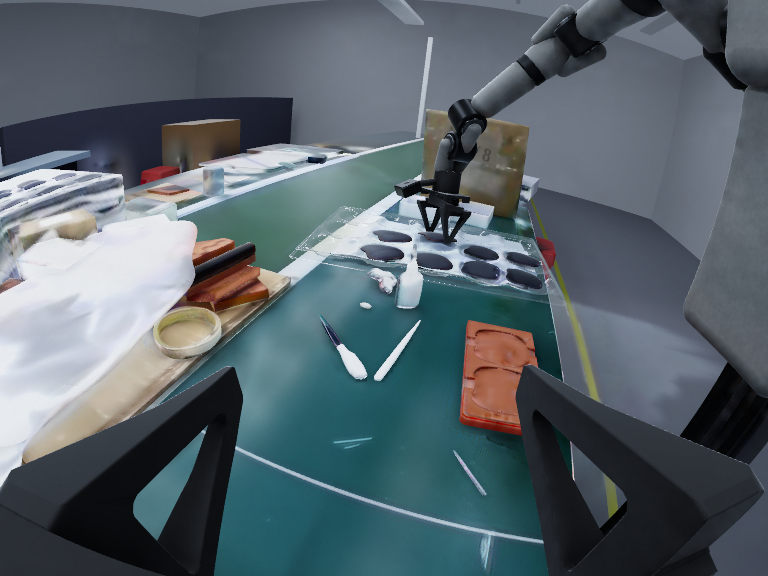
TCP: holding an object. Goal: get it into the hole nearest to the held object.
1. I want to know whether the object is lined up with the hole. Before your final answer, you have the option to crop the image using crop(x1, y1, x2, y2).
crop(390, 210, 490, 310)
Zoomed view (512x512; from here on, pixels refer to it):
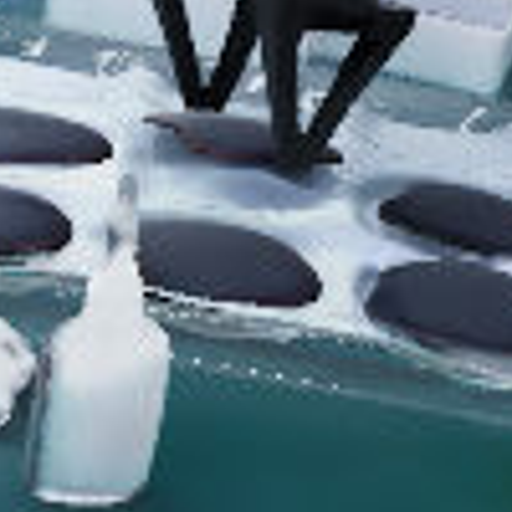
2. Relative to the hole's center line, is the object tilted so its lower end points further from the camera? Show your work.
If it were straight, the object would be seen about 71° from end-on
It's seen about 79° from end-on
Its top leans 79 - 71 = 8° further from the camera, so its lower end points nearer to the camera
So: no
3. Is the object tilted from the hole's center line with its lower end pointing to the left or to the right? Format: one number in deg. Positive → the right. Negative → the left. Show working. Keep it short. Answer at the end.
Lower end at (242, 142)
10 mm back along its center line: (246, 119)
If it were straight, that would be at (246, 119)
The difference has a component of 0.1 px to the right
At about 2.39 px/mm, that's 0.1 / 2.39 = 0.0 mm
Its top leans asin(0.0 / 10) = 0° that way
So: 0
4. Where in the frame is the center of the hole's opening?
(237, 168)
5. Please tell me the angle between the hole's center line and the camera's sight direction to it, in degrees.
70 deg
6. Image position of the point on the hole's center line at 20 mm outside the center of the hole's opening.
(244, 123)
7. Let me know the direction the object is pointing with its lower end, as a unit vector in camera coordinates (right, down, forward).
[-0.13, 0.93, 0.34]
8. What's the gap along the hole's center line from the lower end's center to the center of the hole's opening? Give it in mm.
7.6 mm
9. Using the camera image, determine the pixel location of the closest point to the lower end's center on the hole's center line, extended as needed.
(239, 151)
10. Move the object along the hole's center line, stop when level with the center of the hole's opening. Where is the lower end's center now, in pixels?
(239, 159)
